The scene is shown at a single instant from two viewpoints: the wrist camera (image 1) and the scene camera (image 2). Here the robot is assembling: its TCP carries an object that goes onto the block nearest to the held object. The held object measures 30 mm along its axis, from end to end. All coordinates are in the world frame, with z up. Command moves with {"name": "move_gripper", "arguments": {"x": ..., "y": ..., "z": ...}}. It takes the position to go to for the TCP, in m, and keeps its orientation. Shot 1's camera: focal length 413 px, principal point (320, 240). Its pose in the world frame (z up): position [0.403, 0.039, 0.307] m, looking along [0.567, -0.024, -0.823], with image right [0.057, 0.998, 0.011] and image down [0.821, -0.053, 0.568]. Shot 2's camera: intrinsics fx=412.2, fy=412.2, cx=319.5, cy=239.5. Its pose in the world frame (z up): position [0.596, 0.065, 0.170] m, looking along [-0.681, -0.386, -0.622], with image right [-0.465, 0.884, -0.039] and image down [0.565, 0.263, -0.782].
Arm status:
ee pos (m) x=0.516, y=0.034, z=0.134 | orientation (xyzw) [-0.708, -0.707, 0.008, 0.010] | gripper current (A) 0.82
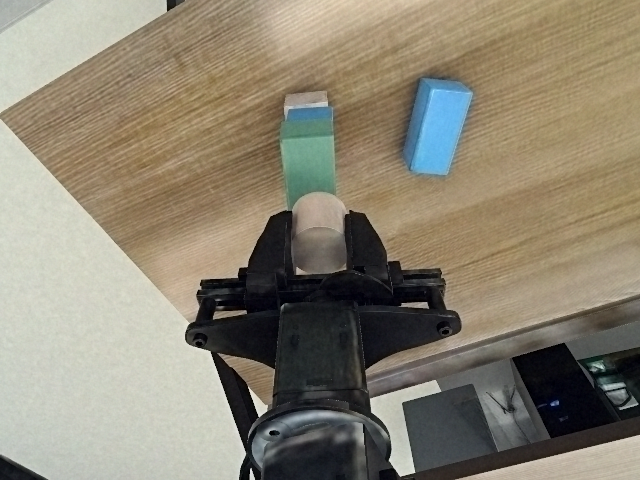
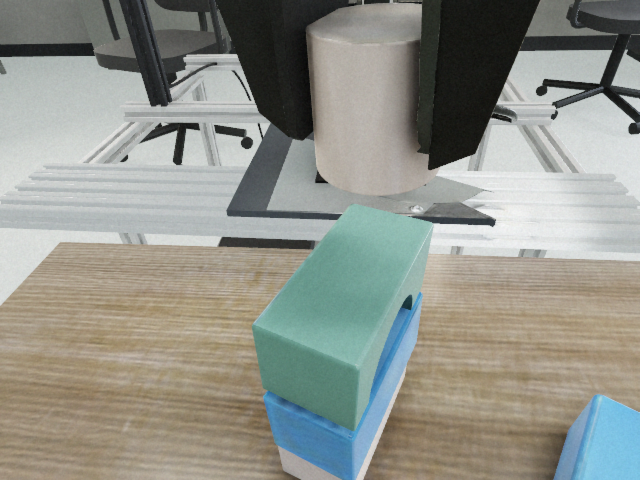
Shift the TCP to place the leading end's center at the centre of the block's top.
{"name": "move_gripper", "arguments": {"x": 0.517, "y": 0.029, "z": 0.100}}

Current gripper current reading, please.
0.82 A

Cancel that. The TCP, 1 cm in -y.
{"name": "move_gripper", "arguments": {"x": 0.516, "y": 0.024, "z": 0.134}}
